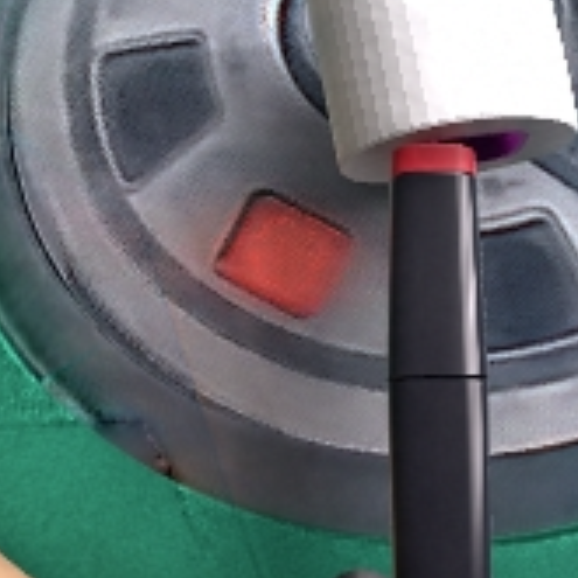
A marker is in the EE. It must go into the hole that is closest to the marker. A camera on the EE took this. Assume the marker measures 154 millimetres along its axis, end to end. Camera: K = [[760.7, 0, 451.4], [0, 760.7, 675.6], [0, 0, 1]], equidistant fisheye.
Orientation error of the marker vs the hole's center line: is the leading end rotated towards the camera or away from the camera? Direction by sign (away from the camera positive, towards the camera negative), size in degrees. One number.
7

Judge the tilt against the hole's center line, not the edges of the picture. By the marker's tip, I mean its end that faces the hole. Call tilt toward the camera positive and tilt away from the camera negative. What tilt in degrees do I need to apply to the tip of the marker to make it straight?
+7°

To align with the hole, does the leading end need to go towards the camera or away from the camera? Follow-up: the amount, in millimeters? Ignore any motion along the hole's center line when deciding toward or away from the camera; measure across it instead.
Can't tell exactly from this view: somewhere between 4.0 mm away and 15.0 mm away. A closer look or another angle would help.

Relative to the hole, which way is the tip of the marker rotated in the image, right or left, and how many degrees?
Right, 9 degrees

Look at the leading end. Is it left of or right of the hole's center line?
Left

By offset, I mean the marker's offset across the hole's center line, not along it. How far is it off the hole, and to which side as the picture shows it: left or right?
4.4 mm to the left
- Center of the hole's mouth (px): [460, 152]
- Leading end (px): [431, 154]
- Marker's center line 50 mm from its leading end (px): [438, 464]
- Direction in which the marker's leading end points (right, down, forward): [-0.02, -0.95, -0.32]
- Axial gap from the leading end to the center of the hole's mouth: 1.2 mm
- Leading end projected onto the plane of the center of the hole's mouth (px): [430, 147]
